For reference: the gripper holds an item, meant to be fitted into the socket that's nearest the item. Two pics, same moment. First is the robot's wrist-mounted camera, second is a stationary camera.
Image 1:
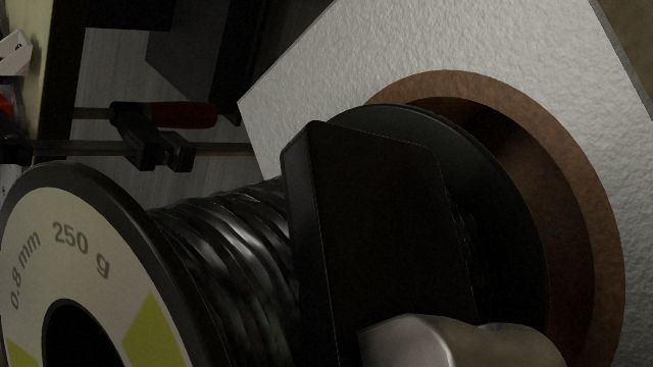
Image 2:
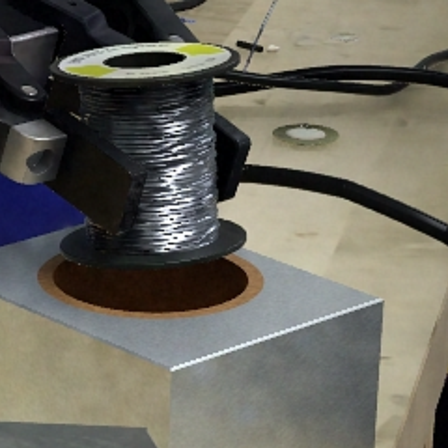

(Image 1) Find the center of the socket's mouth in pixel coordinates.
(439, 259)
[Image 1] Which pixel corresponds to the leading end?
(397, 265)
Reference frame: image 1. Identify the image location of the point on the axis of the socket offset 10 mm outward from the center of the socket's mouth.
(401, 269)
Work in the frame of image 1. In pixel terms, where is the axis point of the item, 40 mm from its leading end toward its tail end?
(202, 351)
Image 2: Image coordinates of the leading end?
(153, 244)
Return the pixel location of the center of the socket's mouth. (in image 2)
(150, 277)
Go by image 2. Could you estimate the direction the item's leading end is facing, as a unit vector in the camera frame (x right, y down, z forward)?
[0.07, 0.95, 0.29]
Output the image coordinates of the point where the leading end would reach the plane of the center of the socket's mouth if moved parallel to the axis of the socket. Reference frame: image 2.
(152, 278)
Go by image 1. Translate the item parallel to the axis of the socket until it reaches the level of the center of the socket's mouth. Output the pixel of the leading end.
(437, 254)
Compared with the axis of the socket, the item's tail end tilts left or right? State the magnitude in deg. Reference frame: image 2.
left, 5°
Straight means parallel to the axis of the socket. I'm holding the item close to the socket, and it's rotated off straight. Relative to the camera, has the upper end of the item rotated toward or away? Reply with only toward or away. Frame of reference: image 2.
away
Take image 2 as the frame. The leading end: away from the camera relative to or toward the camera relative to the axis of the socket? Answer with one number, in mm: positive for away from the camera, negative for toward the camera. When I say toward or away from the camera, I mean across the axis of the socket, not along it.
-0.6
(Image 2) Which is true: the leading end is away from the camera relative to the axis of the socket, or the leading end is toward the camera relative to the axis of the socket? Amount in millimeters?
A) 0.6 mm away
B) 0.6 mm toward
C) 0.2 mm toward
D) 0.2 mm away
B
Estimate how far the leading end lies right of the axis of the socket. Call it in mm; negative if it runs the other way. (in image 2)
0.5
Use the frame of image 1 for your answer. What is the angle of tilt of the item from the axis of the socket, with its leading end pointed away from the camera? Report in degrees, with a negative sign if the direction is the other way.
2
